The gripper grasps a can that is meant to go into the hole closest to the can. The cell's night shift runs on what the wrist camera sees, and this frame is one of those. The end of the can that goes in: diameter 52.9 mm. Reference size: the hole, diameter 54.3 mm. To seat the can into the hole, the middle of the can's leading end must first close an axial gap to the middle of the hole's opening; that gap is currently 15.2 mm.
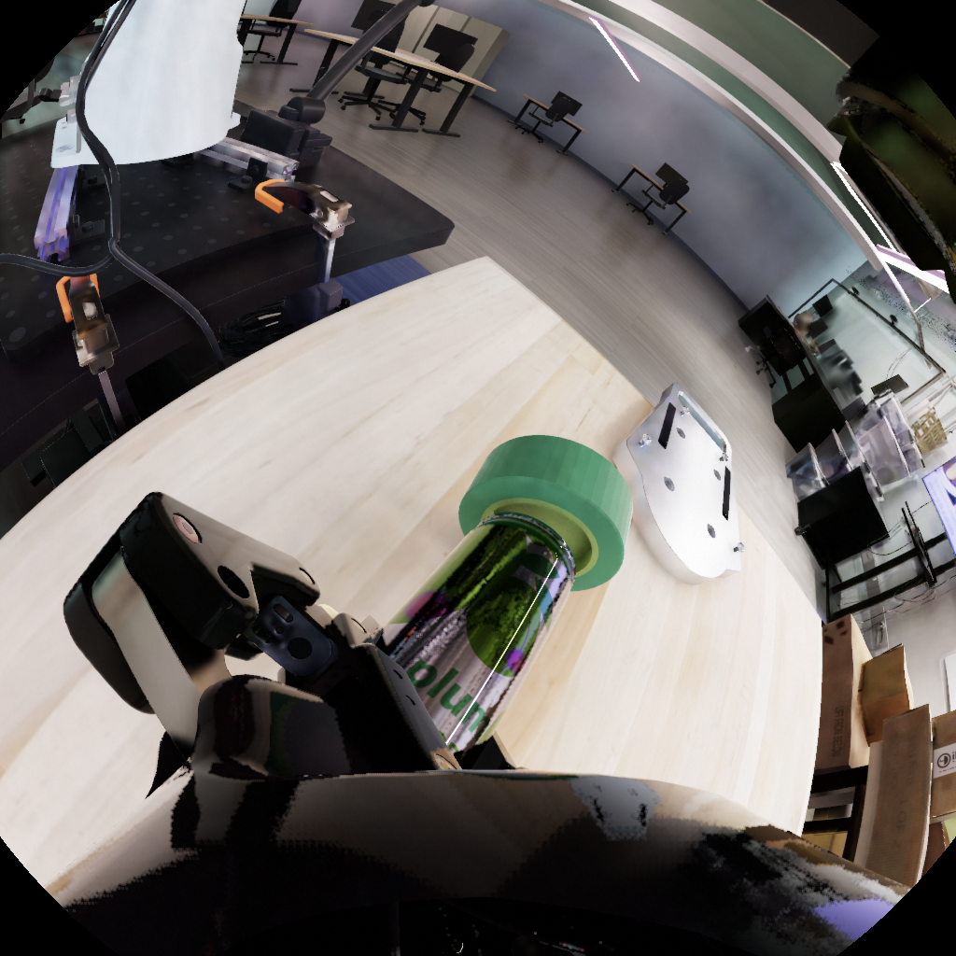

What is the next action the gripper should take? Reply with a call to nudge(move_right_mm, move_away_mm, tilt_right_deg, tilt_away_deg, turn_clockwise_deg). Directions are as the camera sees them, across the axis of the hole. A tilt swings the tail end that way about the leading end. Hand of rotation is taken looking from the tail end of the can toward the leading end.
nudge(3.7, 4.8, 8, 11, 0)
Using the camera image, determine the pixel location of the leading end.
(522, 559)
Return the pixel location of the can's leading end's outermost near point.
(539, 519)
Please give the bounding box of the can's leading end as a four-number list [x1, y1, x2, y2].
[473, 511, 576, 600]
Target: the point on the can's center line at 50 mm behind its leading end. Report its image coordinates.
(468, 637)
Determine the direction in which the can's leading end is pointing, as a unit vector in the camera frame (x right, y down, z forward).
[0.48, -0.46, 0.75]
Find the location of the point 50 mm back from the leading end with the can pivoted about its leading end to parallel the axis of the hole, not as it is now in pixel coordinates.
(481, 655)
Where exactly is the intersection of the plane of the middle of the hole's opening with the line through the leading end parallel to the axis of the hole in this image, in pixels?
(532, 534)
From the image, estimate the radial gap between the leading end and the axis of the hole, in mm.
6 mm
